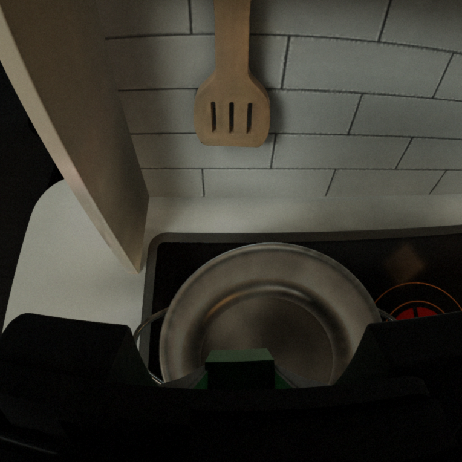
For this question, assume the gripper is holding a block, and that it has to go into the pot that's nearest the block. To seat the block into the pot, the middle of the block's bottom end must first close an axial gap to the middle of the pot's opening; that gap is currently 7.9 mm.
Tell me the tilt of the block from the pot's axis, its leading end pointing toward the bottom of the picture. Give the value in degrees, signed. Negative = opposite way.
-17
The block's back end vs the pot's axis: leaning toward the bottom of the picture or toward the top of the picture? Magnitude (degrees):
down, 17°
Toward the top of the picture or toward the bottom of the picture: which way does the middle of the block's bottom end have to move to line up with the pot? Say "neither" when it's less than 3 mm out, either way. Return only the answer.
up
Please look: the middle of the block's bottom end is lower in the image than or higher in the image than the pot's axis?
lower
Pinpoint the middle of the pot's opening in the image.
(276, 345)
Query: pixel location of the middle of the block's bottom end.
(240, 385)
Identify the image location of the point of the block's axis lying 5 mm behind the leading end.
(240, 388)
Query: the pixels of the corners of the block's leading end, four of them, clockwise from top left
(211, 349), (266, 348), (269, 419), (214, 421)
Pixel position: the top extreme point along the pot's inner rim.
(272, 246)
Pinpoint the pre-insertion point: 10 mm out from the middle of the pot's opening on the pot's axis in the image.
(278, 342)
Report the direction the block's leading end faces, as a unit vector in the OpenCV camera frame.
[-0.01, 0.34, 0.94]
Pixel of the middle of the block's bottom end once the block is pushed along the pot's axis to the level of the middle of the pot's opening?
(240, 386)
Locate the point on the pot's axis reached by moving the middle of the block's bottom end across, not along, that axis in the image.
(277, 343)
